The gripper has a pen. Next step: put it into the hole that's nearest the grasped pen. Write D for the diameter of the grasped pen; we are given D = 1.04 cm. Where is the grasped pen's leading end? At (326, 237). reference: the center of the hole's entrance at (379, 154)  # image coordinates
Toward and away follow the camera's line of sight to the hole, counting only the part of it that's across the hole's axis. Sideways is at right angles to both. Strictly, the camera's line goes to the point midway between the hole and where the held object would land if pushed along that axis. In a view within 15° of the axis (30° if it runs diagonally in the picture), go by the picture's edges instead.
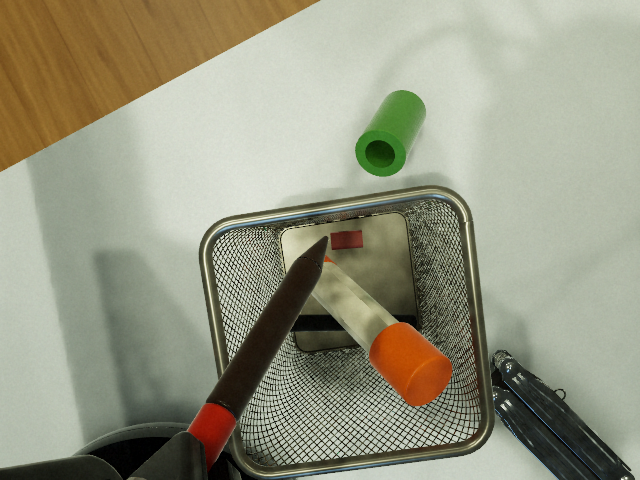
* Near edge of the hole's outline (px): (386, 142)
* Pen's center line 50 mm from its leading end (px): (262, 343)
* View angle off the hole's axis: 31°
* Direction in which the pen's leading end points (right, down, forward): [0.38, -0.63, 0.68]
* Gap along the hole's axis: 56.0 mm
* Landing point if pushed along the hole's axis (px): (368, 163)
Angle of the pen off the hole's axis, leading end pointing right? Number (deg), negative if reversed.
1
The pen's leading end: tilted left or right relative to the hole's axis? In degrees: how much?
Right, 1°
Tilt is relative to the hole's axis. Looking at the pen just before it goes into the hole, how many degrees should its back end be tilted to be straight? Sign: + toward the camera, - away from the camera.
+6°
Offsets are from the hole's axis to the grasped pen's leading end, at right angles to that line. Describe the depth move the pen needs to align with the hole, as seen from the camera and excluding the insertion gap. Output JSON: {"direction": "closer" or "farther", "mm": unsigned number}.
{"direction": "closer", "mm": 6.5}
